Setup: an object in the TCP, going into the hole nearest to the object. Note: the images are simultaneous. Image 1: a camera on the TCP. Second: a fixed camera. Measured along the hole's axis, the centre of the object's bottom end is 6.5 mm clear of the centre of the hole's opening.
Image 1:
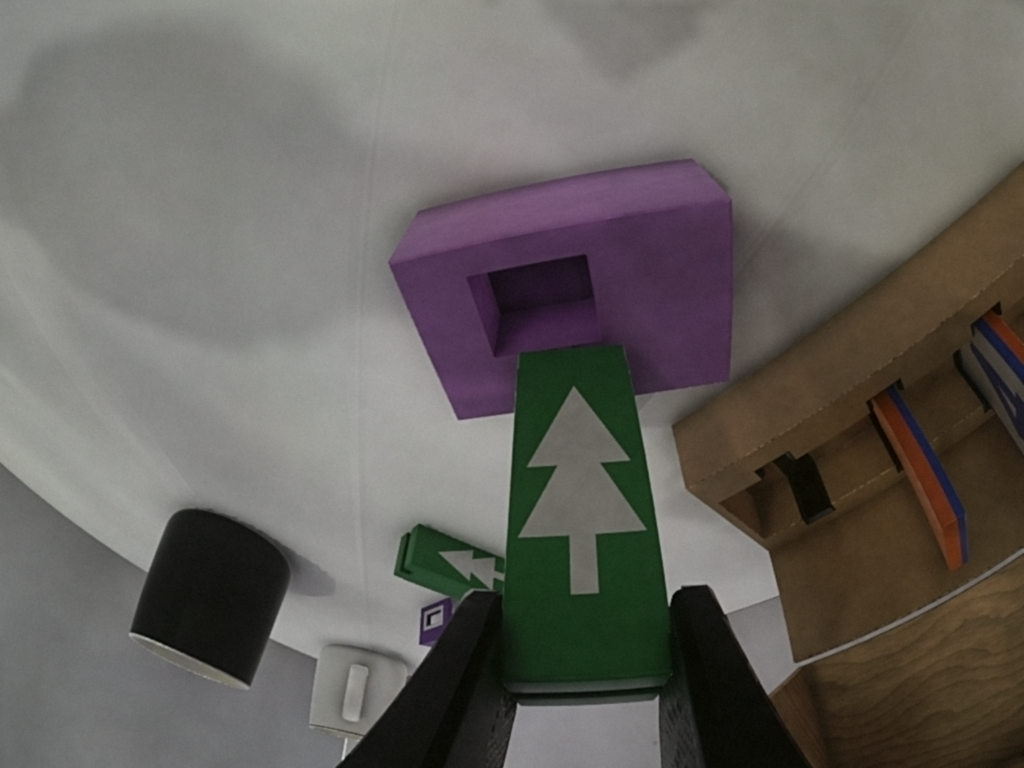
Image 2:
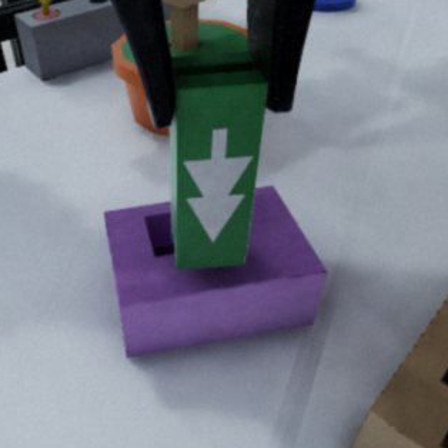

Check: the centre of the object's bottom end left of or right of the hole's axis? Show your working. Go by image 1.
Leading end at (573, 380), hole at (536, 309)
Gap along the axis ≈ 6.5 mm
Pushed straight in, it lands at (572, 363)
Its miss has a component of 34.2 px right
Scale that way ≈ 4.26 px/mm
Offset = 34.2 / 4.26 = 8.0 mm
Answer: Right

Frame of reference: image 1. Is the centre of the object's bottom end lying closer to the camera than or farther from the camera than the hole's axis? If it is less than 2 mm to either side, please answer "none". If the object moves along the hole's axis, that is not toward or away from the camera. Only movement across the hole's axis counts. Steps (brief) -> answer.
Image 1: leading end at (573, 380), hole at (536, 309)
Image 2: leading end at (206, 247), hole at (181, 230)
Let g be the gap along the axis, d the offset away from image 1's camera, and s the offset to the right in image 1
s ≈ 8.0 mm
In image 1 it looks 16.3 mm out along the axis: 0.54 g + 0.84 d - 0.06 s = 16.3
In image 2 it looks -6.1 mm out along the axis: 0.72 g - 0.7 d + 0.04 s = -6.1
Solving: g = 6.5 mm, d = 15.8 mm
Answer: Farther

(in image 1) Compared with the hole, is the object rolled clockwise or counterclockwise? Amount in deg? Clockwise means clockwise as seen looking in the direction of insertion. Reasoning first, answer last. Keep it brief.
Across its leading end, its midline runs from (523, 384) to (623, 377)
Matched to the hole, that would run from (524, 388) to (622, 372)
So it's rolled about 6° clockwise
Answer: 6 degrees clockwise

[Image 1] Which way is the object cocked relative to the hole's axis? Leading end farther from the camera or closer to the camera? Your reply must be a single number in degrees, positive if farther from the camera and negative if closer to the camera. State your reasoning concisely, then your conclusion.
If it were straight, the object would be seen about 41° from end-on
It's seen about 42° from end-on
Its back end leans 42 - 41 = 1° farther from the camera, so its leading end points closer to the camera
Answer: -1
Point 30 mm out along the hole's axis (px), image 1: (533, 402)
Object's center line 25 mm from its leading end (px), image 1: (578, 464)
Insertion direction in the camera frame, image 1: [0.06, -0.67, 0.74]
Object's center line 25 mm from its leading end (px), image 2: (209, 195)
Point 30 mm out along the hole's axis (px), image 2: (181, 170)
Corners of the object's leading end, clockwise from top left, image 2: (170, 230), (233, 225), (245, 266), (177, 271)
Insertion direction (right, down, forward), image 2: [0.07, 0.78, 0.63]
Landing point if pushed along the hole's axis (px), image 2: (205, 259)
